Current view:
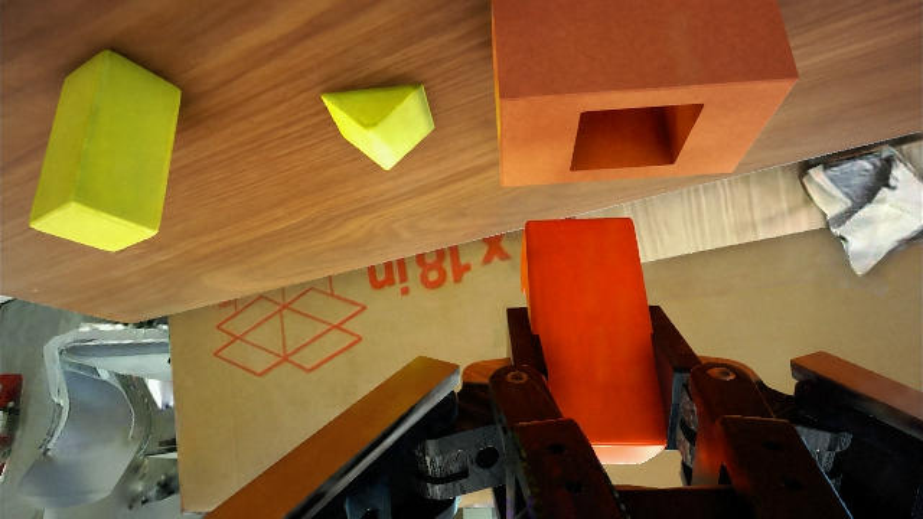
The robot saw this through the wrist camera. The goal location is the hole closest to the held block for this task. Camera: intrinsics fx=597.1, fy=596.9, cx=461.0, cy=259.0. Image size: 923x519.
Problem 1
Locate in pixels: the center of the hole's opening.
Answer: [631, 140]

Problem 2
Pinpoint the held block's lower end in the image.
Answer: [572, 242]

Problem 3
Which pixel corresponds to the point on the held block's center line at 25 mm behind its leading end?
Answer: [581, 322]

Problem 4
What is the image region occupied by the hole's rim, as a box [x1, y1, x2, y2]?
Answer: [569, 103, 705, 171]

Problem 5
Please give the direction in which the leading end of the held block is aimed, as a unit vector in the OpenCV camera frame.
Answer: [-0.01, -0.89, 0.46]

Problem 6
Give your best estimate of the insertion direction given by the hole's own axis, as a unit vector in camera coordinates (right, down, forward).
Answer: [-0.03, -0.93, 0.36]

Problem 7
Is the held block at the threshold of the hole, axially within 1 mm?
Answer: No

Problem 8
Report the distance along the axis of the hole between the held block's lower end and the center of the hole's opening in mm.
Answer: 26.2 mm

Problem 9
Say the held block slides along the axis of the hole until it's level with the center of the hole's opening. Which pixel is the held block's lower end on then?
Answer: [563, 163]

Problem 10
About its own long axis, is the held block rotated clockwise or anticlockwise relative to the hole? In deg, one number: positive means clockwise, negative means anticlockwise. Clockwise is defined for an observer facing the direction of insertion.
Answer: +2

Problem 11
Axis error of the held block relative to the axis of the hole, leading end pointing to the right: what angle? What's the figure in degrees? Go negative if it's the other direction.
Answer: -1

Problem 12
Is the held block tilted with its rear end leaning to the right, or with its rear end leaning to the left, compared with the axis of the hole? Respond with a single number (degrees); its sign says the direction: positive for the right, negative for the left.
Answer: +1

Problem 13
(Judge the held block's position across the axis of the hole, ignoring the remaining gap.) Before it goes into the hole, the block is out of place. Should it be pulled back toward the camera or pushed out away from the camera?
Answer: Pulled back

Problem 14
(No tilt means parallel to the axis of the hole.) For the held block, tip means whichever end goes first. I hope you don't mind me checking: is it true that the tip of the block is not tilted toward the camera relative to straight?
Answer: Yes
